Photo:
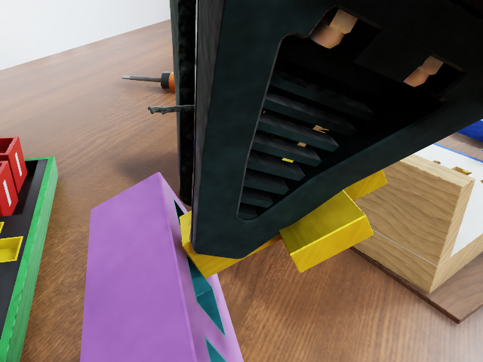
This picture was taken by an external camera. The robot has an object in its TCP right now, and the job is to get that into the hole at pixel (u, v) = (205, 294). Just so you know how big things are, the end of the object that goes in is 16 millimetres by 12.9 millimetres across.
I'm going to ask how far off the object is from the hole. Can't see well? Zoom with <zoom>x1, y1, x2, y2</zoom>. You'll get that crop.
<zoom>90, 132, 320, 362</zoom>
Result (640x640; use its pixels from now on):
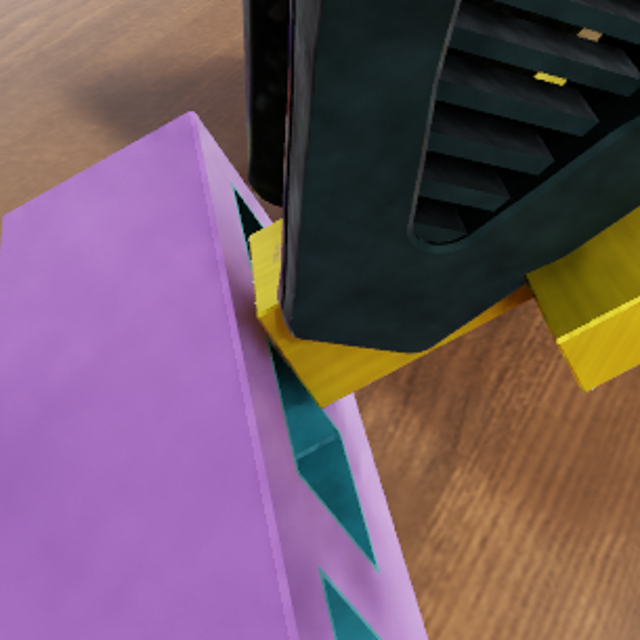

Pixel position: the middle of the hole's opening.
(321, 450)

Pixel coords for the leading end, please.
(282, 320)

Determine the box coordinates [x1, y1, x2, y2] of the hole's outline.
[268, 340, 377, 567]

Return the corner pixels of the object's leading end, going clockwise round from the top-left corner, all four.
(247, 235), (306, 323), (320, 411), (255, 316)

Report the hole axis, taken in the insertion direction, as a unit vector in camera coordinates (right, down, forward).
[-0.87, 0.49, 0.02]

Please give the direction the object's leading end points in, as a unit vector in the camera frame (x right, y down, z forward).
[-0.88, 0.47, 0.04]

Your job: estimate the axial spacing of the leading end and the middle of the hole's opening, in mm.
3 mm

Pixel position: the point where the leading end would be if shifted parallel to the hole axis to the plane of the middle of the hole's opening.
(256, 335)

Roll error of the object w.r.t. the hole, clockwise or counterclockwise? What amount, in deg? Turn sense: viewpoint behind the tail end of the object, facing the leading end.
clockwise, 7 degrees

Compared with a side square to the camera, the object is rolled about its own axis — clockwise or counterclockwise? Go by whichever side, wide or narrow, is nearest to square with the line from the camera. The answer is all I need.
counterclockwise

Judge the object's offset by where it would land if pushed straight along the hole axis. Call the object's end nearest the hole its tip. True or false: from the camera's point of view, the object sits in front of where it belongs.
True

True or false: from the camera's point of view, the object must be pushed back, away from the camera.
True

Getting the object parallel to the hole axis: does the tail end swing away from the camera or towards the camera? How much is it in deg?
away, 1 degree

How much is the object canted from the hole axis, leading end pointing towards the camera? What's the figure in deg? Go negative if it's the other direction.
-1

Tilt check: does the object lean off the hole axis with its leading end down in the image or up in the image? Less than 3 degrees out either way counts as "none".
none
